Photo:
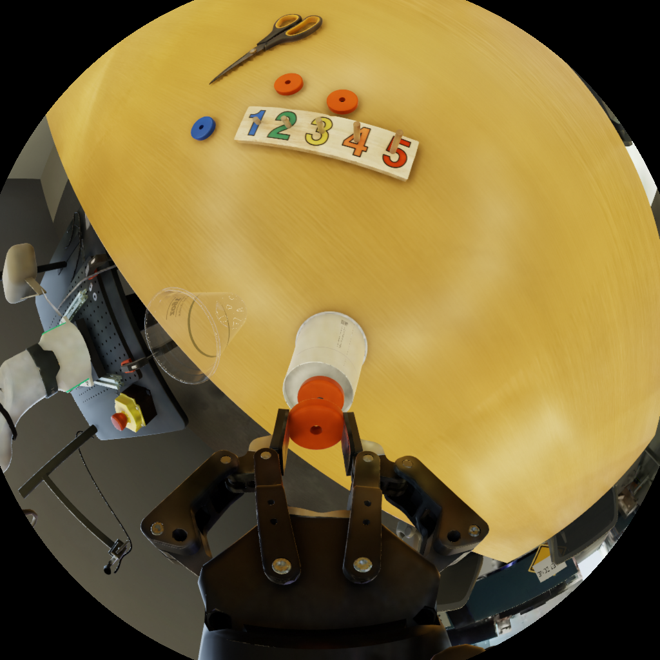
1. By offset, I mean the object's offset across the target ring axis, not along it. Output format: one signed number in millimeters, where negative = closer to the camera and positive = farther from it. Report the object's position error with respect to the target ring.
-8.1
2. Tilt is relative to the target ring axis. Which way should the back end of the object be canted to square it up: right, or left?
It should be canted left.
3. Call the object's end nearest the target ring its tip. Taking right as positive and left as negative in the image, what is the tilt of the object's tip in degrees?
-9°
